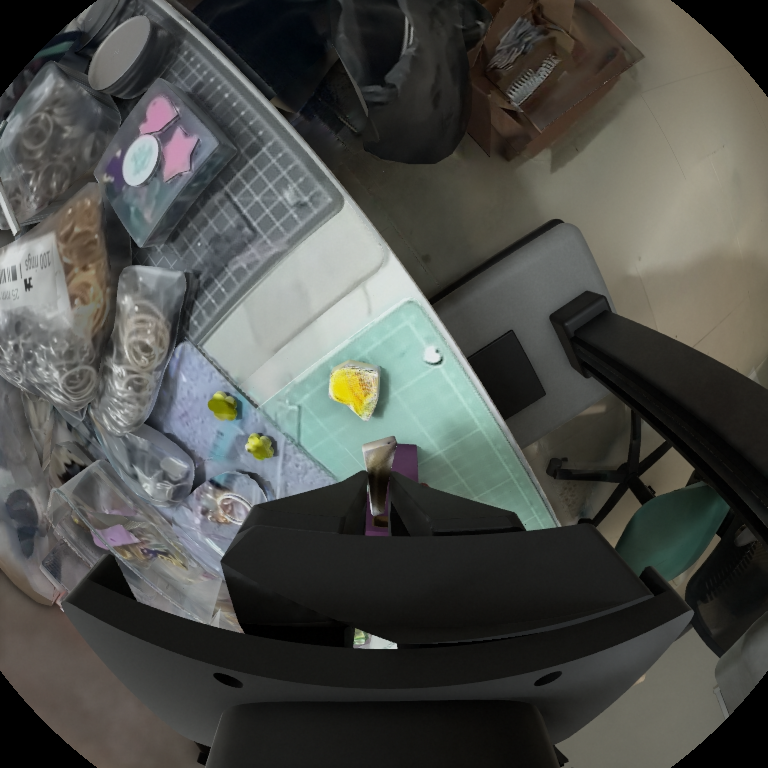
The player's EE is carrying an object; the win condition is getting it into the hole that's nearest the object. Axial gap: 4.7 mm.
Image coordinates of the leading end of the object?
(377, 511)

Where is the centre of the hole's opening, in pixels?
(385, 521)

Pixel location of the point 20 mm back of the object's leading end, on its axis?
(378, 482)

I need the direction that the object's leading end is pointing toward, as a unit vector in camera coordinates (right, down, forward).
[-0.04, 0.86, 0.50]

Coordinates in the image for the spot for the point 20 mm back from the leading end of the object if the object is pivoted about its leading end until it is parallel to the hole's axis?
(378, 478)

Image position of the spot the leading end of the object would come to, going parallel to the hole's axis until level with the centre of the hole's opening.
(377, 518)

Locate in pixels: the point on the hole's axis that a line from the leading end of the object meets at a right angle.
(385, 514)

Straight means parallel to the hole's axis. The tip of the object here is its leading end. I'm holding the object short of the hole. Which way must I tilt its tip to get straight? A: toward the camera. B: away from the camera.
A

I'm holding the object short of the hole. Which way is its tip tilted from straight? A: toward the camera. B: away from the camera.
B

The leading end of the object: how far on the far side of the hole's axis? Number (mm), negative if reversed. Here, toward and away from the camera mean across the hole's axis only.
1.7

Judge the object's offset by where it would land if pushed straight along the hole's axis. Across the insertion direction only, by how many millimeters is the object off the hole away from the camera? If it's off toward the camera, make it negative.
+1.7 mm

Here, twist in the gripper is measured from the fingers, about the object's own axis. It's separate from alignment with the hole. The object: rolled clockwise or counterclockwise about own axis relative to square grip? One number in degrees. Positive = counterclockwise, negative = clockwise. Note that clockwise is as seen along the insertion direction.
14

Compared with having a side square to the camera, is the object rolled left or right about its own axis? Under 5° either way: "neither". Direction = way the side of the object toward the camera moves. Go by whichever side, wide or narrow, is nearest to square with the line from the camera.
right

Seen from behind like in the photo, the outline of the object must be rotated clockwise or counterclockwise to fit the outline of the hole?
clockwise

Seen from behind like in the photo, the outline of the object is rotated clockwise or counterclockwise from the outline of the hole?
counterclockwise
